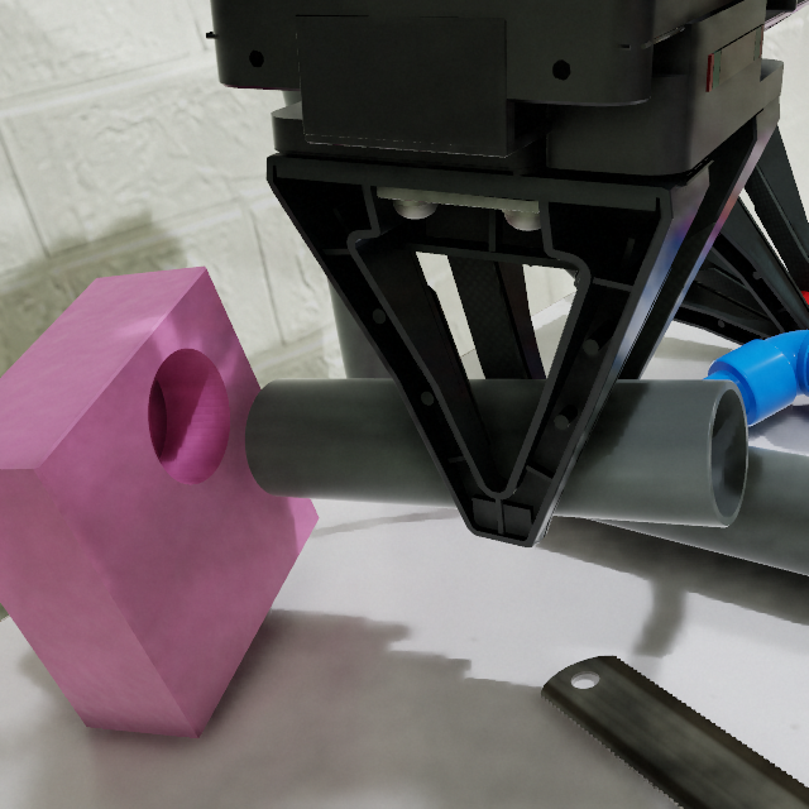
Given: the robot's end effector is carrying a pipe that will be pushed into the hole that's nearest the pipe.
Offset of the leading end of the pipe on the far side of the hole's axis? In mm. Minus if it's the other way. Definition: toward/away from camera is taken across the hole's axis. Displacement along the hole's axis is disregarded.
10.8

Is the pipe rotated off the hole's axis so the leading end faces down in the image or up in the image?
up

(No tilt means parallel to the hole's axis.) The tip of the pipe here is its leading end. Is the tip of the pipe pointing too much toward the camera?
No

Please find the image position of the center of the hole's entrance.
(191, 416)

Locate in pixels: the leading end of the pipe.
(281, 437)

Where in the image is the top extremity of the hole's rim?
(188, 348)

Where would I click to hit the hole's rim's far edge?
(230, 415)

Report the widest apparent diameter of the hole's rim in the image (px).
136 px

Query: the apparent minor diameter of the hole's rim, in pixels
81 px

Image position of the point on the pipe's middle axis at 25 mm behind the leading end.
(375, 440)

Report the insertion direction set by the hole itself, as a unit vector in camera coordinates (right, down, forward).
[-0.90, 0.04, 0.43]

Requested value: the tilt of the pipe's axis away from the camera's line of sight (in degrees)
52.8°

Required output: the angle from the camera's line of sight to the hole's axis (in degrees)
54.0°

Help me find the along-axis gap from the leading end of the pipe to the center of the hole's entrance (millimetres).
16.4 mm

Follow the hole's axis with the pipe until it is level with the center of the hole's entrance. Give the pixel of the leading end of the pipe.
(220, 439)
